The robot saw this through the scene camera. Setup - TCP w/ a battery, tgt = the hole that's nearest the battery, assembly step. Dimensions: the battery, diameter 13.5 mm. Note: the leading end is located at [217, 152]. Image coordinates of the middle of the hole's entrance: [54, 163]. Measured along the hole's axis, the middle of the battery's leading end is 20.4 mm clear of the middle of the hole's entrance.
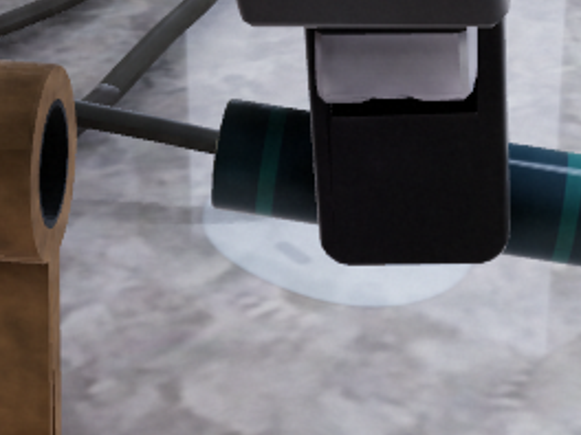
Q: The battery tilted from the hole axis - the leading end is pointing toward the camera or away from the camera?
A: toward
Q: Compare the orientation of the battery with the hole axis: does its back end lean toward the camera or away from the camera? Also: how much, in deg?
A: away, 4.9 degrees
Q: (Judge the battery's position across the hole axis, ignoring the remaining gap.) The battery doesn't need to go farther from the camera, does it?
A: Yes, it does.
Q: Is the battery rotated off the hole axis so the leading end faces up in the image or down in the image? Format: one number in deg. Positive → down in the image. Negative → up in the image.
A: -5.4
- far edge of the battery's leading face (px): [220, 152]
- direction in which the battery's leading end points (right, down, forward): [-0.99, -0.16, 0.00]
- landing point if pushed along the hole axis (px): [51, 142]
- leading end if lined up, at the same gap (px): [218, 174]
